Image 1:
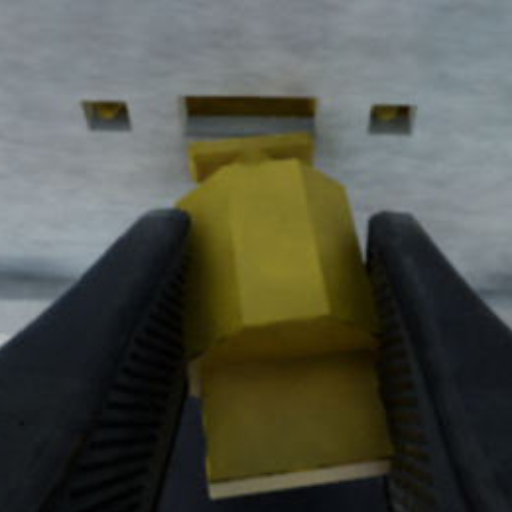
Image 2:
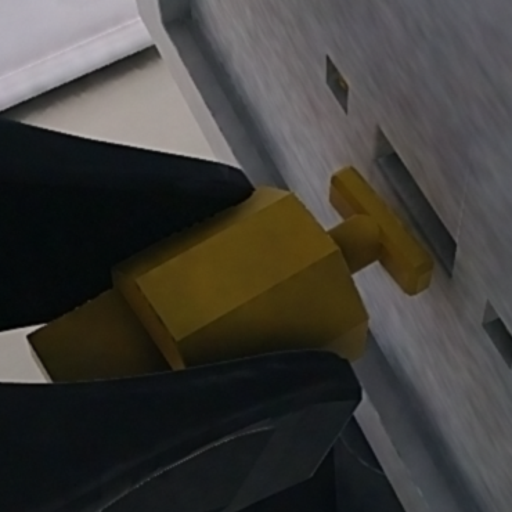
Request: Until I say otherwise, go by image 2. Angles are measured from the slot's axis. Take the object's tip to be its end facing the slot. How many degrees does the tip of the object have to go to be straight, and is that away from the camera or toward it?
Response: 5.7°, toward the camera
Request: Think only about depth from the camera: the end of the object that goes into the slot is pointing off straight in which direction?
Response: Away from the camera
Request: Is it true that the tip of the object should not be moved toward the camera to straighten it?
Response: No
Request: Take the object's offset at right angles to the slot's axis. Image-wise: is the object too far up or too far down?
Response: Too far down
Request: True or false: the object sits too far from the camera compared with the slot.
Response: True
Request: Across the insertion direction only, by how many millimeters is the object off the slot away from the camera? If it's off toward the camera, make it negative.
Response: +3.3 mm
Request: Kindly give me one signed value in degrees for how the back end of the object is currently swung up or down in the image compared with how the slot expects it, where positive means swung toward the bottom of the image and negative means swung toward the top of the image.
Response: +7.3°
